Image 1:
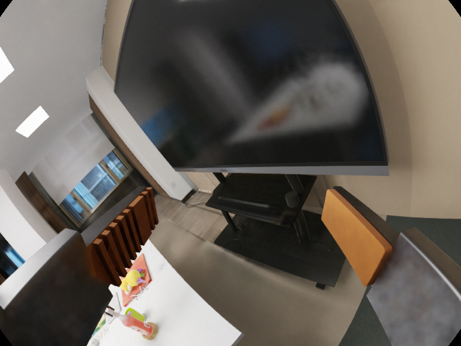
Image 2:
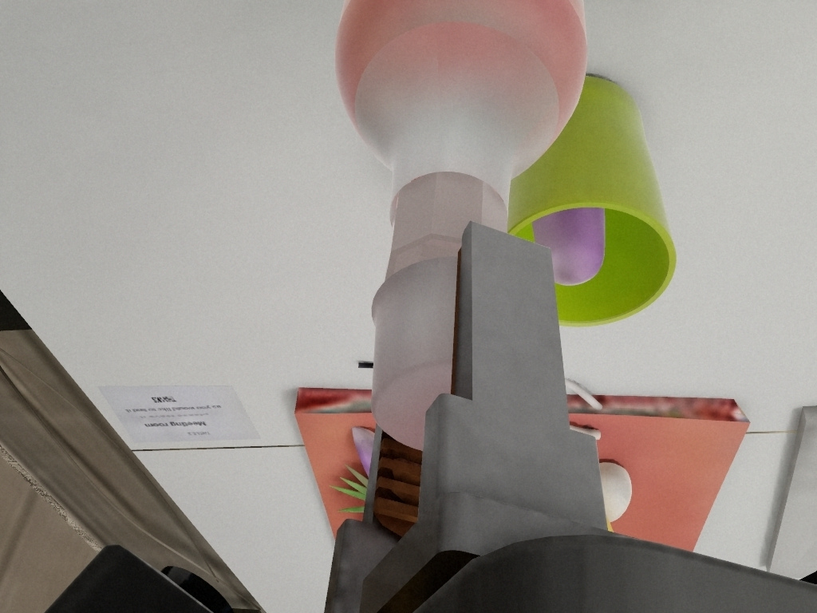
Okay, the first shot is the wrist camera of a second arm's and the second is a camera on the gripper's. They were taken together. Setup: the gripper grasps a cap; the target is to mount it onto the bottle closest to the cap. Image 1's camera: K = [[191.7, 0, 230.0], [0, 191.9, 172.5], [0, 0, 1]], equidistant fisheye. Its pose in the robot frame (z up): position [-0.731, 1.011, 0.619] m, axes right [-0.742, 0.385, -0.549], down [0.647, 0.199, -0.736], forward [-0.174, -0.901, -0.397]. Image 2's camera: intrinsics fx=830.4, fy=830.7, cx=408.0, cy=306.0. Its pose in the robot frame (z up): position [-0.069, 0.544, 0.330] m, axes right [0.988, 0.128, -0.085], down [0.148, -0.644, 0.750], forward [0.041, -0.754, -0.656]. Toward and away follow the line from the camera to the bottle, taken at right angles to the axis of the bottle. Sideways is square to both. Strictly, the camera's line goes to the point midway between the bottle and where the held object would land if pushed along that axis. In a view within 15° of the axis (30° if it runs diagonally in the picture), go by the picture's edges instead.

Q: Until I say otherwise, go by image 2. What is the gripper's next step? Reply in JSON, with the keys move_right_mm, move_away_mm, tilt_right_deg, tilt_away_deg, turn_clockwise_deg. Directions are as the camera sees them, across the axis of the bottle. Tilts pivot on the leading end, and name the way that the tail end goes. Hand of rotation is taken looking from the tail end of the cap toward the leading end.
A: {"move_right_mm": -2.5, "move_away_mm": 0.0, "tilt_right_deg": -4, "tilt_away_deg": -1, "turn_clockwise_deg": 0}
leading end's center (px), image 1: (112, 313)
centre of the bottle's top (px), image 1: (114, 313)
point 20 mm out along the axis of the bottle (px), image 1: (111, 311)
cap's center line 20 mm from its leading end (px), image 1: (109, 311)
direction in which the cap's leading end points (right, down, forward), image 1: [0.60, 0.69, 0.40]
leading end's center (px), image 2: (454, 313)
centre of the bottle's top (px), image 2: (444, 278)
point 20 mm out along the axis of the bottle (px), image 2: (437, 358)
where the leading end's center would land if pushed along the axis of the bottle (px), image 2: (456, 279)
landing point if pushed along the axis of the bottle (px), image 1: (114, 314)
